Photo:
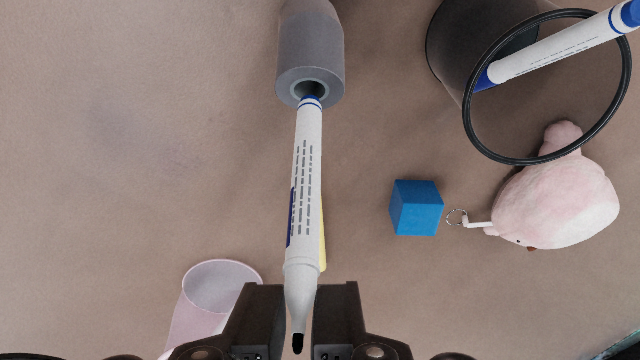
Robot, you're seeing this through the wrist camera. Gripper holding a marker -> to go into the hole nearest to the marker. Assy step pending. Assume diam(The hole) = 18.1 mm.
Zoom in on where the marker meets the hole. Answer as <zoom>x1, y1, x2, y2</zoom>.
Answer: <zoom>230, 50, 380, 200</zoom>
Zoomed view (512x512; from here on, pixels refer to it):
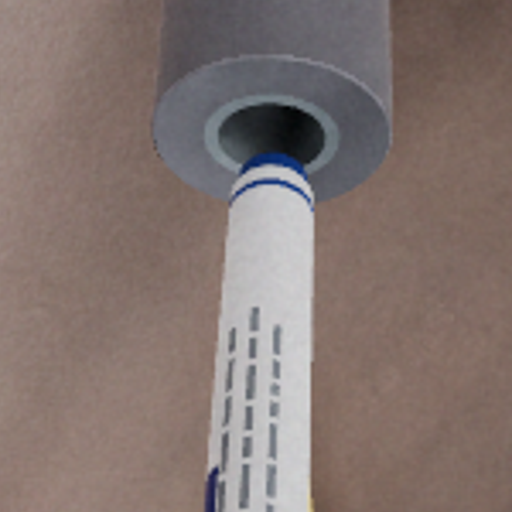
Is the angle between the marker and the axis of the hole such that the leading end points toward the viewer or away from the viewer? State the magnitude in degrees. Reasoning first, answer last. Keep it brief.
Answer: If it were straight, the marker would be seen about 53° from end-on
It's seen about 38° from end-on
Its rear end leans 53 - 38 = 15° toward the viewer, so its leading end points away from the viewer
Final answer: 15° away
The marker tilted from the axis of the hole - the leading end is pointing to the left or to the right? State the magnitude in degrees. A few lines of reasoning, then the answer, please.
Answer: Leading end at [272, 178]
50 mm back along its center line: [261, 399]
If it were straight, that would be at [265, 451]
The difference has a component of 5.2 px to the left
At about 6.85 px/mm, that's 5.2 / 6.85 = 0.8 mm
Its rear end leans asin(0.8 / 50) = 1° that way, so its leading end points to the right
Final answer: 1° right
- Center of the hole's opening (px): [271, 138]
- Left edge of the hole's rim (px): [217, 136]
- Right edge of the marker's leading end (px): [307, 180]
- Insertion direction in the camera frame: [0.01, -0.89, 0.45]
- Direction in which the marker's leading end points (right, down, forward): [0.02, -0.74, 0.67]
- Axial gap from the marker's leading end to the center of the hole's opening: 8.1 mm
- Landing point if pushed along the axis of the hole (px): [274, 139]
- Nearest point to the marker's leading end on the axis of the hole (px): [270, 178]
